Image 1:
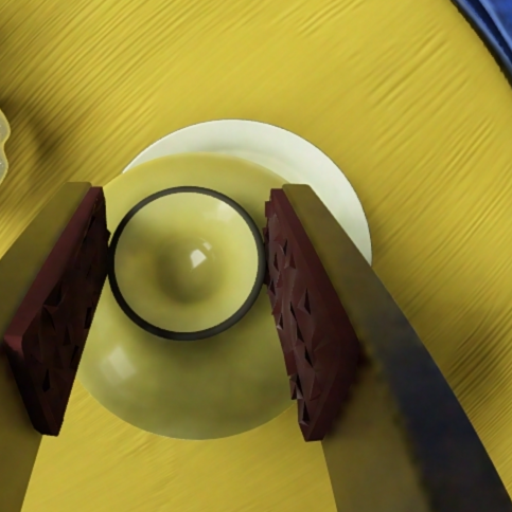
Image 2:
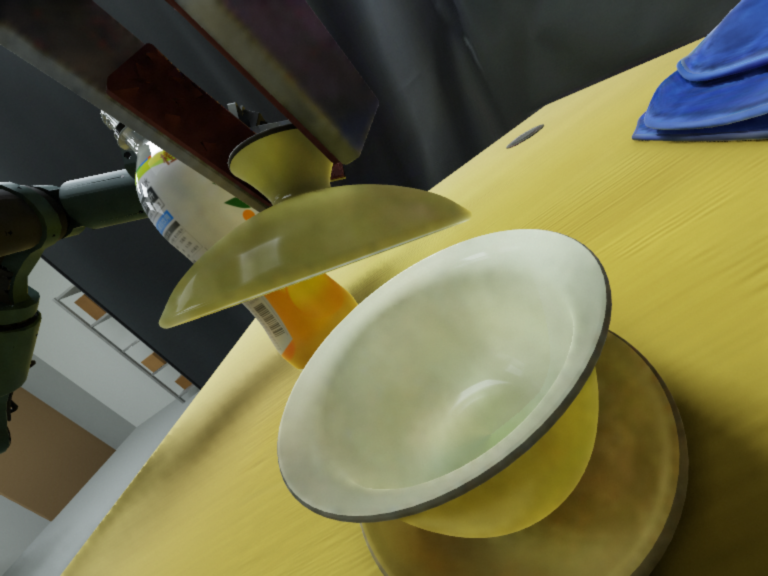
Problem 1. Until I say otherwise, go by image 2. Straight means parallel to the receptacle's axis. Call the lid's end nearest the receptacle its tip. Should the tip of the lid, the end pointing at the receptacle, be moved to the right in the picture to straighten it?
Yes

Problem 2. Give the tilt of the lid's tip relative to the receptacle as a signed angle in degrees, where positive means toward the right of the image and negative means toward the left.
-18°

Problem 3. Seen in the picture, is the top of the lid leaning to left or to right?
right

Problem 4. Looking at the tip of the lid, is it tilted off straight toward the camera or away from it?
Toward

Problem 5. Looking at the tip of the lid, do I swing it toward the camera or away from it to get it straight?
Away

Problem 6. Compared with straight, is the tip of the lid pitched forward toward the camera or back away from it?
The tip is pitched forward toward the camera.

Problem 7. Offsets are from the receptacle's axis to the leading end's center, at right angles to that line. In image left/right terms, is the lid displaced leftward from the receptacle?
Yes

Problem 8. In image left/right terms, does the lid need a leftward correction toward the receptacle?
No

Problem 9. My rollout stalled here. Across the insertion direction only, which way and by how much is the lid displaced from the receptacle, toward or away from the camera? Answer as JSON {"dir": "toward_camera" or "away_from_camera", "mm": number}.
{"dir": "away_from_camera", "mm": 5}
